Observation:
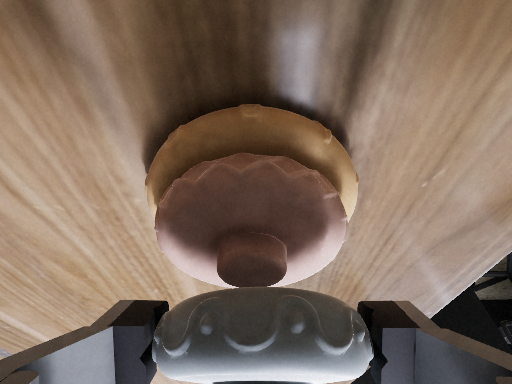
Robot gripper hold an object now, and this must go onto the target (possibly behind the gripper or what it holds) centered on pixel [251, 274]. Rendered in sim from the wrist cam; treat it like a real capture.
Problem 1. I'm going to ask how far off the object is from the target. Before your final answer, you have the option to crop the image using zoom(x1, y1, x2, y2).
zoom(140, 124, 400, 384)
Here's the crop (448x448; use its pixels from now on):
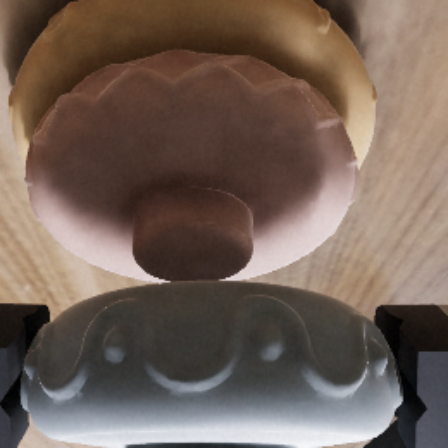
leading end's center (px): [209, 325]
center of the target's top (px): [192, 259]
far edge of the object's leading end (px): [208, 356]
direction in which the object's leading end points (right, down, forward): [0.00, -0.78, 0.63]
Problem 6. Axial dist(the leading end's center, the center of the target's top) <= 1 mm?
no
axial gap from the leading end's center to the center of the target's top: 14.4 mm
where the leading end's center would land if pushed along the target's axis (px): [207, 254]
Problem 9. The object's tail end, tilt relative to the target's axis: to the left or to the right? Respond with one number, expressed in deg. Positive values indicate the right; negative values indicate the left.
-1
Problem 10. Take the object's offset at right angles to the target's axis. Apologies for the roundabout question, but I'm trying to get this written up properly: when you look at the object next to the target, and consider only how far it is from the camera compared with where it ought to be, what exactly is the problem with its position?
It's too close to the camera
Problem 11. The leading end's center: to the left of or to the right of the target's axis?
right
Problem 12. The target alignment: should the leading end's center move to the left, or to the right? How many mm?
left, 3.1 mm
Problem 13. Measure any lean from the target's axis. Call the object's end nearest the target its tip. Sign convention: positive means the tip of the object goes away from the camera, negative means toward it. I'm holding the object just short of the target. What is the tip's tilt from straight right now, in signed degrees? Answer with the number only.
-7
